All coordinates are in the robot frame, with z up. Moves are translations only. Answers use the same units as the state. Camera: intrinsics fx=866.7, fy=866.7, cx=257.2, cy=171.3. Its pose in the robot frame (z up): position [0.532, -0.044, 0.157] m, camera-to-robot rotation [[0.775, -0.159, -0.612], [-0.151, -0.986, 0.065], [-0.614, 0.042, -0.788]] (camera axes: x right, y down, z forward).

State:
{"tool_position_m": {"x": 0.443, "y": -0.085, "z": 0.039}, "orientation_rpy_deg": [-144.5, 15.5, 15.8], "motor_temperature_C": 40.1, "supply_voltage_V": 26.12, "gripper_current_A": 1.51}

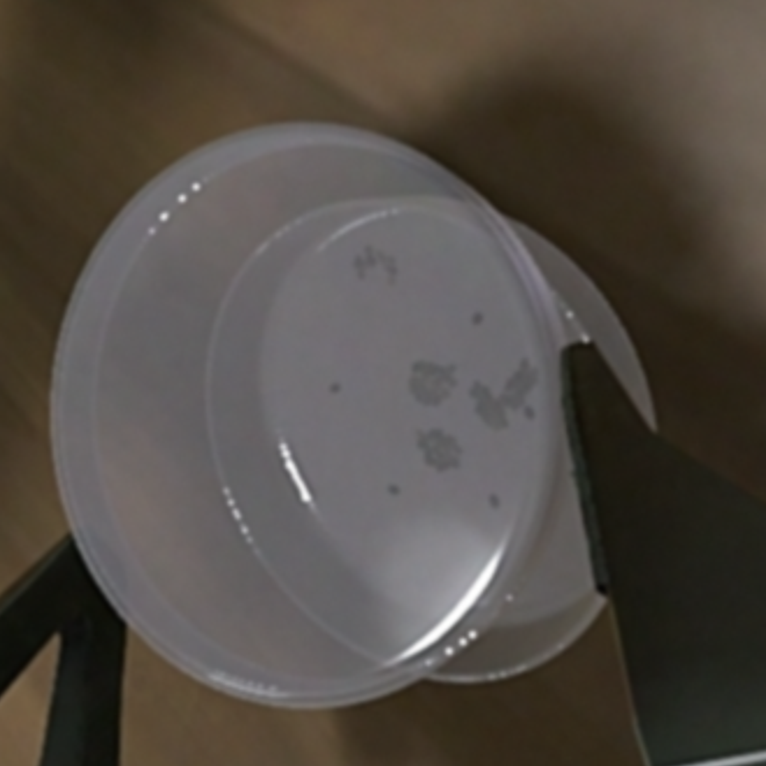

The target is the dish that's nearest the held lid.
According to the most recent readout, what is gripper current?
1.51 A

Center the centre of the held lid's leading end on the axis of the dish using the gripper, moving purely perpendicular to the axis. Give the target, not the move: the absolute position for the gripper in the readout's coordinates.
{"x": 0.448, "y": -0.097, "z": 0.039}
